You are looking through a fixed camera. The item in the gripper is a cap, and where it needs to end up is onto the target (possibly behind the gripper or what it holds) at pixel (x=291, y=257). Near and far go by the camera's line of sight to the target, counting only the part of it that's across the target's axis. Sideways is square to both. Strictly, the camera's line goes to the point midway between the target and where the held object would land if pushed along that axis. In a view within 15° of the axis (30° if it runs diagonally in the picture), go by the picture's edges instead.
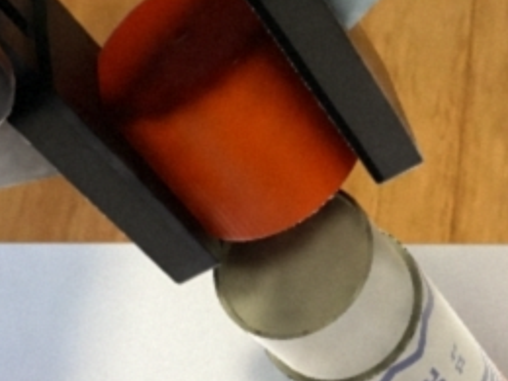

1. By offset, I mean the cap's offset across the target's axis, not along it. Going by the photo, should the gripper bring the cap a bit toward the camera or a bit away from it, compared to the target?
A bit toward the camera, 9 mm.
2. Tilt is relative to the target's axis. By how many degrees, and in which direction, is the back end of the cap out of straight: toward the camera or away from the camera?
17°, away from the camera
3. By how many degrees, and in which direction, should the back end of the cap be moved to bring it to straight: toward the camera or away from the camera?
17°, toward the camera
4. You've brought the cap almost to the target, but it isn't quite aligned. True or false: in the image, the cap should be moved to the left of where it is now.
True
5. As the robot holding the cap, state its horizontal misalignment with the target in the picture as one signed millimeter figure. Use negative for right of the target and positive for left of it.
-7 mm
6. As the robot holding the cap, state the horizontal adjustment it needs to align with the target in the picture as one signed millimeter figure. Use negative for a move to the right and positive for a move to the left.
+7 mm
